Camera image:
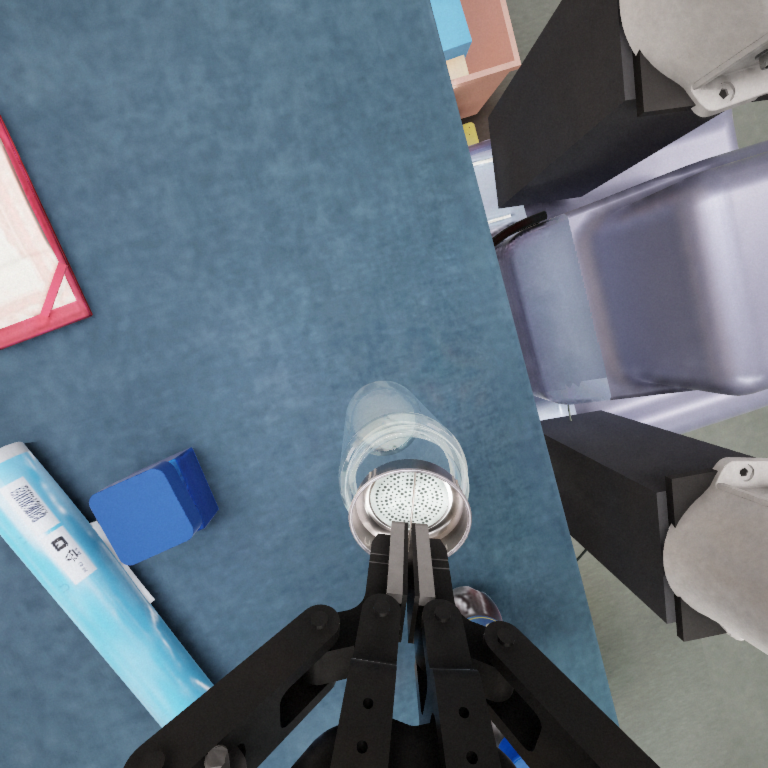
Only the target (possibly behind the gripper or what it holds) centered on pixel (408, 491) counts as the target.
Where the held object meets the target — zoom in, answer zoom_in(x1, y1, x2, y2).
zoom_in(290, 410, 480, 600)
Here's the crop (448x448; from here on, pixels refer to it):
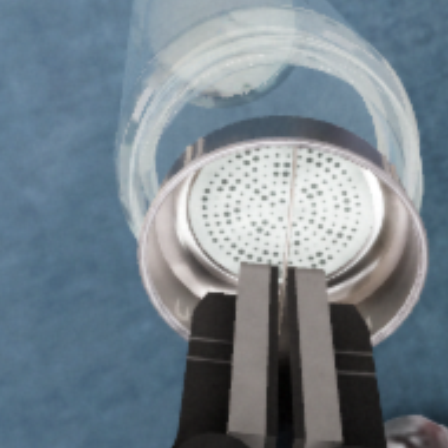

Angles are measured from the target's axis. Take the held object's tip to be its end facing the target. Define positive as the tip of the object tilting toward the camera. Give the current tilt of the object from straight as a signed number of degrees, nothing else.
14

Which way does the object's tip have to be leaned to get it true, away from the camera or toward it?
Away
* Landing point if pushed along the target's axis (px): (275, 192)
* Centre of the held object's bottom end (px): (280, 209)
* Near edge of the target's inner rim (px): (237, 72)
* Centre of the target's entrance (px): (279, 192)
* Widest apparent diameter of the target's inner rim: 262 px
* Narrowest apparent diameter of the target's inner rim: 247 px
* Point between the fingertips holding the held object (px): (276, 335)
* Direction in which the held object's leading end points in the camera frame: [0.04, -0.39, 0.92]

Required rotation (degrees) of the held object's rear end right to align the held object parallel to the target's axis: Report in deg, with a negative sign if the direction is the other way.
11
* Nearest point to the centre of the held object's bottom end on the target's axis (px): (285, 209)
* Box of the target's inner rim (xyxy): [149, 65, 406, 316]
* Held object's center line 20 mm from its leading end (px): (282, 282)
